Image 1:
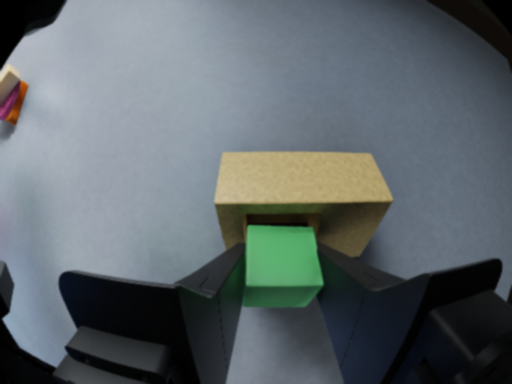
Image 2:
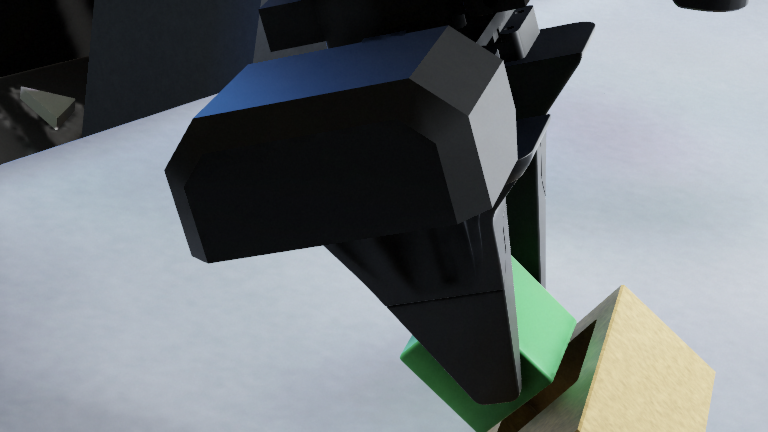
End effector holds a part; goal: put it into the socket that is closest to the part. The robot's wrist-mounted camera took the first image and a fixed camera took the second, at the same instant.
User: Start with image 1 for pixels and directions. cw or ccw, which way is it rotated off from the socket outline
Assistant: cw

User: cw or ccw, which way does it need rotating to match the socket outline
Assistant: ccw

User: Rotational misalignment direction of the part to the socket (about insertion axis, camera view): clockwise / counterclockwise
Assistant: clockwise

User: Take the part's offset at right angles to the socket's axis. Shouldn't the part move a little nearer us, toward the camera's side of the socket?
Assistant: Yes

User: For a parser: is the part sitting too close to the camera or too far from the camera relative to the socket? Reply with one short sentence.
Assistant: It is too far from the camera.

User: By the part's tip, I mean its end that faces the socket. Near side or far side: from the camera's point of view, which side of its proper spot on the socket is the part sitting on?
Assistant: Far side

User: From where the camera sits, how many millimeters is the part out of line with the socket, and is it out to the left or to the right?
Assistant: 2.0 mm, to the left
